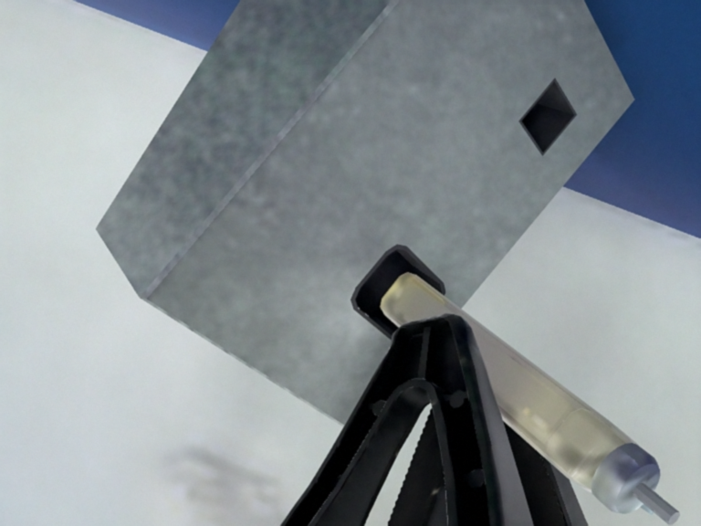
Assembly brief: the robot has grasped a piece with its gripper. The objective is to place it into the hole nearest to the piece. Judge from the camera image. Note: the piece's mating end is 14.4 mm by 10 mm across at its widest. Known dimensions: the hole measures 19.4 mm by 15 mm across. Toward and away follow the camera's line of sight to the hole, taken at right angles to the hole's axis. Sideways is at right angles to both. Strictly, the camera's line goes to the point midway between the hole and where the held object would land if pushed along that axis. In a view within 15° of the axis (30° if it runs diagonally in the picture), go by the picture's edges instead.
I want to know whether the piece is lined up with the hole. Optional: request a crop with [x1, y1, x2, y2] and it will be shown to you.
[280, 160, 580, 460]
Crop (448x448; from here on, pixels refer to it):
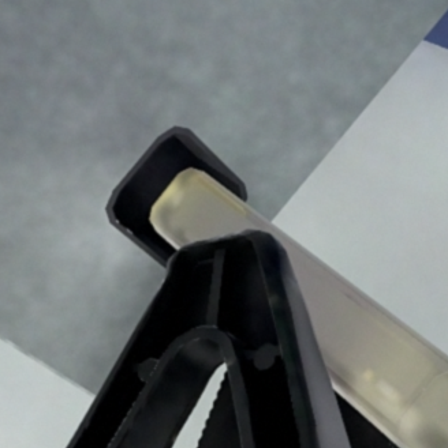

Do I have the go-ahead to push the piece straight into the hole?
No. Twist the piece 4° clockwise, as seen from its back end. Then guide it straight in.

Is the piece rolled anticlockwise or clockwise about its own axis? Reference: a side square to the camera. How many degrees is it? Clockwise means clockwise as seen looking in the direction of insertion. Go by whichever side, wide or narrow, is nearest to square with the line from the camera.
1° anticlockwise

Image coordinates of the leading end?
x=191, y=209

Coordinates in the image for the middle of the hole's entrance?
x=179, y=202

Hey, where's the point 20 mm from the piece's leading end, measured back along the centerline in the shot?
x=279, y=281

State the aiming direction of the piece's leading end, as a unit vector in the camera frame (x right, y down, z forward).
[-0.47, -0.40, 0.79]

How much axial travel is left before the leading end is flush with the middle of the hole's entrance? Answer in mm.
2.8 mm

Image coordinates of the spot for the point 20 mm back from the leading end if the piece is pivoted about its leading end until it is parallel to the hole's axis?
x=283, y=279

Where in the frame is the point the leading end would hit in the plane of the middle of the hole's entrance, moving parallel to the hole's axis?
x=180, y=201
